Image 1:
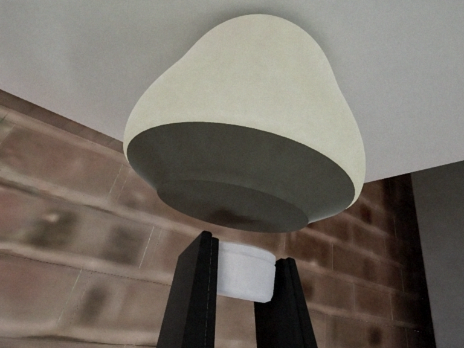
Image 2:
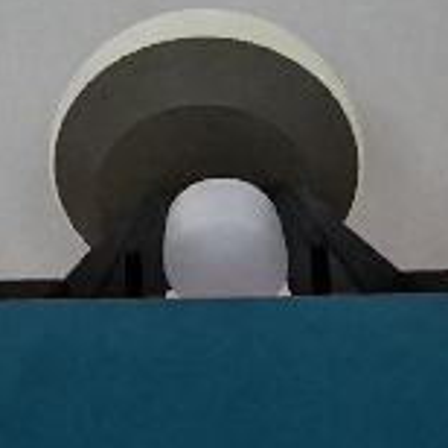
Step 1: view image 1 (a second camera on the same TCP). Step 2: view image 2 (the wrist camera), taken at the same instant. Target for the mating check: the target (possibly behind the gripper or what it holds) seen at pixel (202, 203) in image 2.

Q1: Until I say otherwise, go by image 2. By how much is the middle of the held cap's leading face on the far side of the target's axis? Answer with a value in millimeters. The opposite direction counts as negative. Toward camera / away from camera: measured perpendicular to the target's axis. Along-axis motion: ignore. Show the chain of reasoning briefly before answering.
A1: Image 2: leading end at (222, 226), target at (202, 203)
Image 1: leading end at (239, 251), target at (230, 212)
Let g be the gap along the axis, d the offset away from image 2's camera, and s the offset to the right in image 2
s ≈ 5.3 mm
In image 2 it looks 6.2 mm out along the axis: 0.62 g + 0.78 d - 0.02 s = 6.2
In image 1 it looks 15.4 mm out along the axis: 0.96 g + 0.23 d + 0.12 s = 15.4
Solving: g = 16.6 mm, d = -5.1 mm
Answer: -5.1
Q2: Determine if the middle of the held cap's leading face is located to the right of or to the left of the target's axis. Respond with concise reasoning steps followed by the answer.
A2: Leading end at (222, 226), target at (202, 203)
Gap along the axis ≈ 16.5 mm
Pushed straight on, it lands at (218, 189)
Its miss has a component of 16.8 px to the right
Scale that way ≈ 3.15 px/mm
Offset = 16.8 / 3.15 = 5.3 mm
Answer: right
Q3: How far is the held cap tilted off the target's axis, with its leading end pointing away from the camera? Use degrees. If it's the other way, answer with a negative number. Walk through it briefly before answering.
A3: Leading end at (222, 226)
10 mm back along its center line: (224, 250)
If it were straight, that would be at (224, 253)
The difference has a component of 2.5 px nearer to the camera
At about 3.01 px/mm, that's 2.5 / 3.01 = 0.8 mm
Its tail end leans asin(0.8 / 10) = 5° that way, so its leading end points further from the camera
Answer: 5
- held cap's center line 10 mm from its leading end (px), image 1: (235, 275)
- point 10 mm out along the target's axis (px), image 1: (226, 233)
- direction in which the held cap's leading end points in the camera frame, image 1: [0.16, -0.86, 0.49]
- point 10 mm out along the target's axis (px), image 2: (203, 224)
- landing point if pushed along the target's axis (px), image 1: (245, 214)
